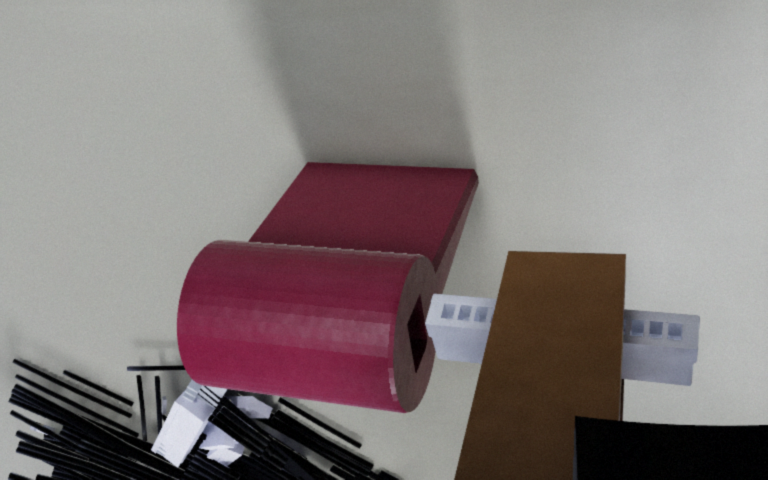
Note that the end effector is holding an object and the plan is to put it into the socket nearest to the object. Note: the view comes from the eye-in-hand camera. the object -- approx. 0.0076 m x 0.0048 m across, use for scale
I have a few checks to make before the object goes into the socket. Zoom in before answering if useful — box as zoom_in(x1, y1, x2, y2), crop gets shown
zoom_in(280, 20, 710, 450)
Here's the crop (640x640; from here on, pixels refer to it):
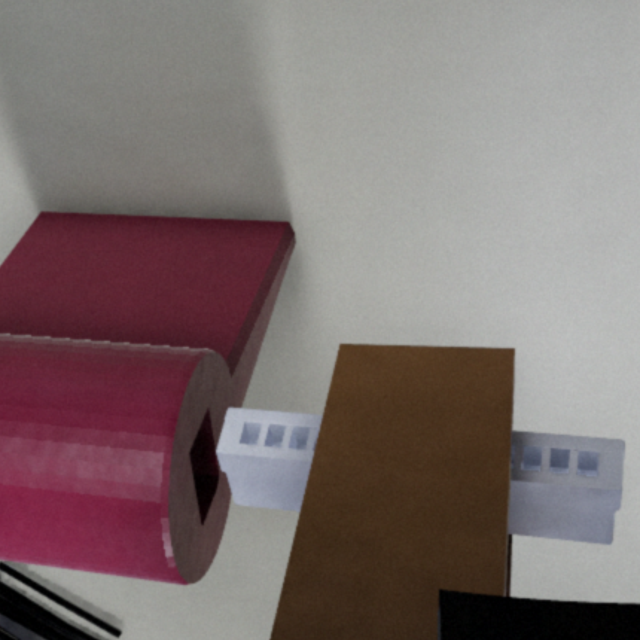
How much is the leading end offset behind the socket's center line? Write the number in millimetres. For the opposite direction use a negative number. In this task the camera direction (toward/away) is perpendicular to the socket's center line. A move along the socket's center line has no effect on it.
-7.7
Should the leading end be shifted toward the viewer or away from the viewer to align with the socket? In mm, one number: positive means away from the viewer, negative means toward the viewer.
7.7
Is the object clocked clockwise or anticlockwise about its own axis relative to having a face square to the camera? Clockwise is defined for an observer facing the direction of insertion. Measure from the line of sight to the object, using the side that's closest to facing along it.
clockwise
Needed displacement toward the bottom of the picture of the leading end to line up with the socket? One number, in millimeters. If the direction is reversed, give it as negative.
1.1
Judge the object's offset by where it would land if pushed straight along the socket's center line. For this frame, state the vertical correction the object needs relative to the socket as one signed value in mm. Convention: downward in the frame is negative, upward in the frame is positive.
-1.1 mm
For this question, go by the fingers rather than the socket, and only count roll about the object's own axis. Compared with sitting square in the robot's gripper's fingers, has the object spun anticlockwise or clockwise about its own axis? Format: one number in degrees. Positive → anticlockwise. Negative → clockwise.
10
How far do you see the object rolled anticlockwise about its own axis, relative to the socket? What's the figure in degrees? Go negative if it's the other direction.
11
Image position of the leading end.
(228, 456)
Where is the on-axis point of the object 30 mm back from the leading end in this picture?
(605, 492)
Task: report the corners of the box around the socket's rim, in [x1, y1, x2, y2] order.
[189, 405, 220, 527]
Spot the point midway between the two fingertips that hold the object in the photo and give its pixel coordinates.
(429, 447)
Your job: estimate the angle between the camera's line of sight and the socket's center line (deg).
74°
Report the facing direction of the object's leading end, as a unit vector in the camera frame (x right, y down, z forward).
[-0.94, -0.06, 0.33]
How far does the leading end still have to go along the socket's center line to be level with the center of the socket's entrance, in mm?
4.1 mm
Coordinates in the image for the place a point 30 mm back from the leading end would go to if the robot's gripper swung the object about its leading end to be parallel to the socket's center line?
(604, 494)
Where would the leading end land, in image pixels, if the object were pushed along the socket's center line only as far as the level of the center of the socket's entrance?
(181, 451)
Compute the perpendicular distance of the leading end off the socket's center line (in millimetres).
7.8 mm
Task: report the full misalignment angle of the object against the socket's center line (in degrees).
0°
